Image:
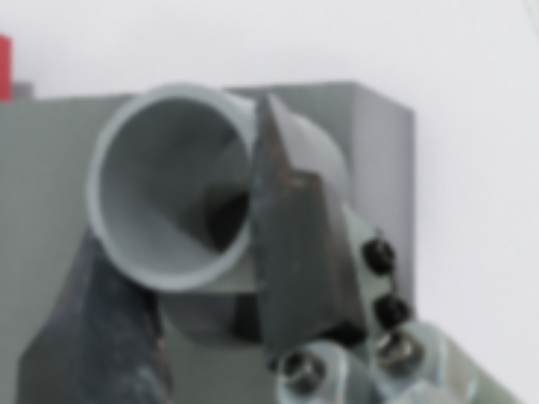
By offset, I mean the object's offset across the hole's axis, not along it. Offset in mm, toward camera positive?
13.1 mm
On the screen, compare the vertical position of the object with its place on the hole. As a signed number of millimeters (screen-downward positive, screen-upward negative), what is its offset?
-12.7 mm
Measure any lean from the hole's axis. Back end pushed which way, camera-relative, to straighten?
Toward the camera.
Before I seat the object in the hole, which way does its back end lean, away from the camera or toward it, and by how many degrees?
Away from the camera, by 4 degrees.
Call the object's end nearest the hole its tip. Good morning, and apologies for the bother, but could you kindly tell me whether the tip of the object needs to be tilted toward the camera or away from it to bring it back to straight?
Away
